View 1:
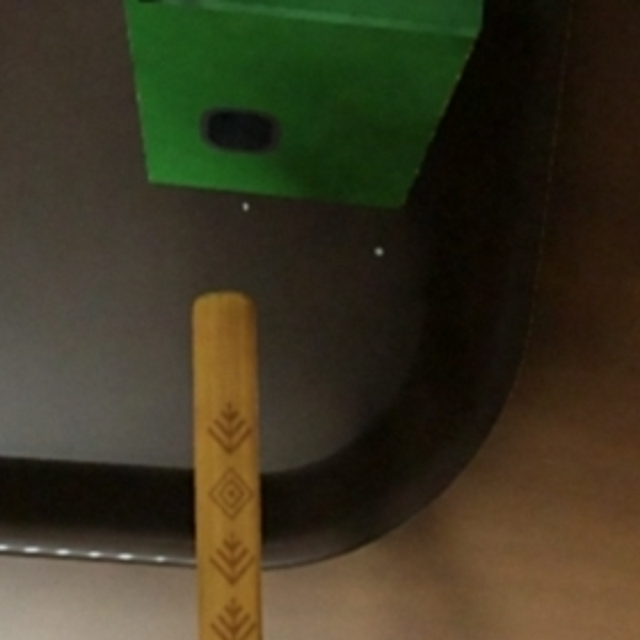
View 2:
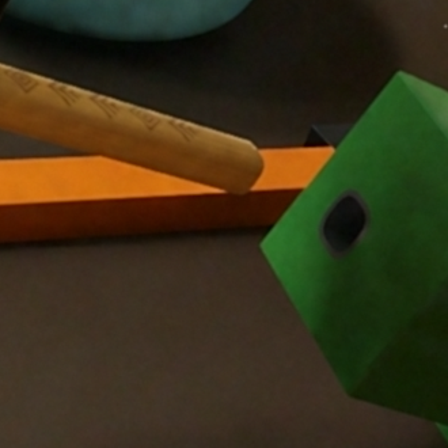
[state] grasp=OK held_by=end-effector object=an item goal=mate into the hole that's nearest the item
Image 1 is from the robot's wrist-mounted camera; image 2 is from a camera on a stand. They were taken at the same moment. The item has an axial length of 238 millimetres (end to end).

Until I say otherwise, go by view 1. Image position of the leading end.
(224,300)
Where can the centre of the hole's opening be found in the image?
(240,131)
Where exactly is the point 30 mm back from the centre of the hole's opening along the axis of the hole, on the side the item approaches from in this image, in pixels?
(213,381)
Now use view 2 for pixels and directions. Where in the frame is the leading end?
(248,169)
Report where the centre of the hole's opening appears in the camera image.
(344,224)
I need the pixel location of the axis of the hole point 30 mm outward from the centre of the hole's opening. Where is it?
(189,166)
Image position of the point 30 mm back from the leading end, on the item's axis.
(86,121)
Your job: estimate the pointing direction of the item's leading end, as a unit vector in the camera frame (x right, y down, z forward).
[0.79, 0.17, 0.59]
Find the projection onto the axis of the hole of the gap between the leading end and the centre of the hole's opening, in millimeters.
22 mm
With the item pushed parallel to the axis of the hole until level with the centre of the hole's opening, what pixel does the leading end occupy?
(356,210)
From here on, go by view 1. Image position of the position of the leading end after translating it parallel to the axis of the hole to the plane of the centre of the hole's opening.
(243,118)
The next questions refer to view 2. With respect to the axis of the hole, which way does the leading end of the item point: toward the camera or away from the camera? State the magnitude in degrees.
away, 6.1°
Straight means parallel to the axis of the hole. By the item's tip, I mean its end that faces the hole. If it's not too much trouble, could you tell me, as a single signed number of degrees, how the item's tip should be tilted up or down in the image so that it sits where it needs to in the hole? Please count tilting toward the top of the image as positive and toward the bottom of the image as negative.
-3.2°
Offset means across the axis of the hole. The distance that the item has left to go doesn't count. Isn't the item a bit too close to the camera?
Yes
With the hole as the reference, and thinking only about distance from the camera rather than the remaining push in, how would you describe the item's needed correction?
Further from the camera
